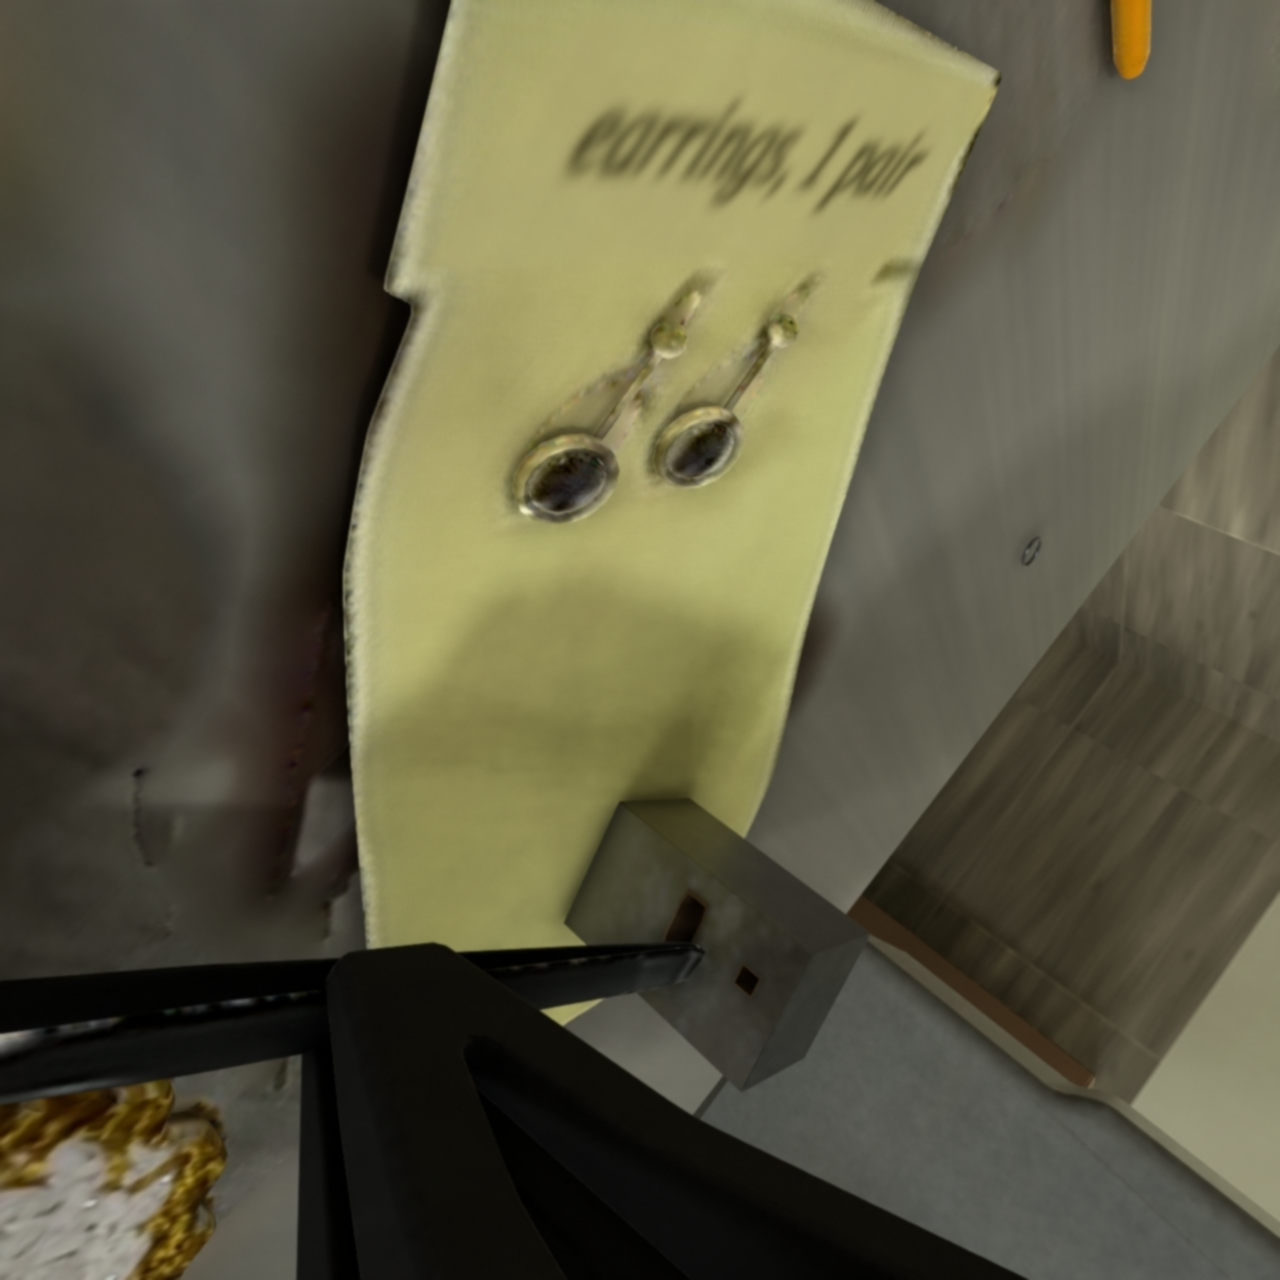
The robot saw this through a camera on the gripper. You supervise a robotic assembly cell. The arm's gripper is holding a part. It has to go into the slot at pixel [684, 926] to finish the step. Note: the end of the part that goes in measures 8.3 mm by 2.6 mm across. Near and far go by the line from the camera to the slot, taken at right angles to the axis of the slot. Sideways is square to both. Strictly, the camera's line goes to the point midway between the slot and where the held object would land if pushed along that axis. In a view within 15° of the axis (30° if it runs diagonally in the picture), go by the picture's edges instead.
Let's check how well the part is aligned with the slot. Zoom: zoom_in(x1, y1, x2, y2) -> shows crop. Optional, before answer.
zoom_in(610, 850, 860, 1100)
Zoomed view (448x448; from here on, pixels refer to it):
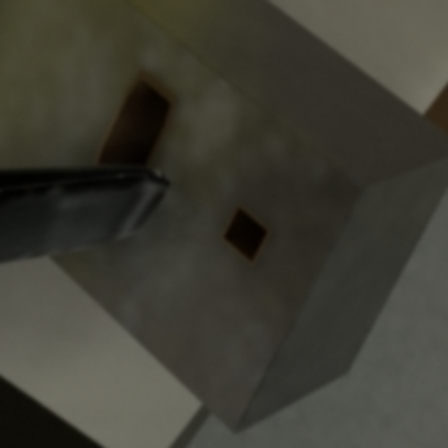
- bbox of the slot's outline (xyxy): [96, 81, 170, 194]
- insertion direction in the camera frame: [0.61, 0.09, 0.79]
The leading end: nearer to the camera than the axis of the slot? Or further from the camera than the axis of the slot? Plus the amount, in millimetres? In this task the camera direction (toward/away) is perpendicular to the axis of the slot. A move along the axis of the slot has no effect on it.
3.6 mm nearer
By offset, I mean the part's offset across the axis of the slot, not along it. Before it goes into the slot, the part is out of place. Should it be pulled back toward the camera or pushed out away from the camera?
Pushed out
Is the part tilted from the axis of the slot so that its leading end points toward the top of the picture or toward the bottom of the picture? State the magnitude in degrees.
6° down
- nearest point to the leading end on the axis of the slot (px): (98, 146)
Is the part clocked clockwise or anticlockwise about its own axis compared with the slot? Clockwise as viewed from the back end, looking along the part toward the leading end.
clockwise
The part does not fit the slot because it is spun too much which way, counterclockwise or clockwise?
clockwise
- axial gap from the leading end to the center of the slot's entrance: 5.4 mm
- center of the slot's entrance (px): (132, 137)
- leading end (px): (147, 202)
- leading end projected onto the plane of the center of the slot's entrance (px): (181, 191)
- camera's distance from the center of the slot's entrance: 16.3 cm
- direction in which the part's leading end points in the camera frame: [0.61, 0.20, 0.77]
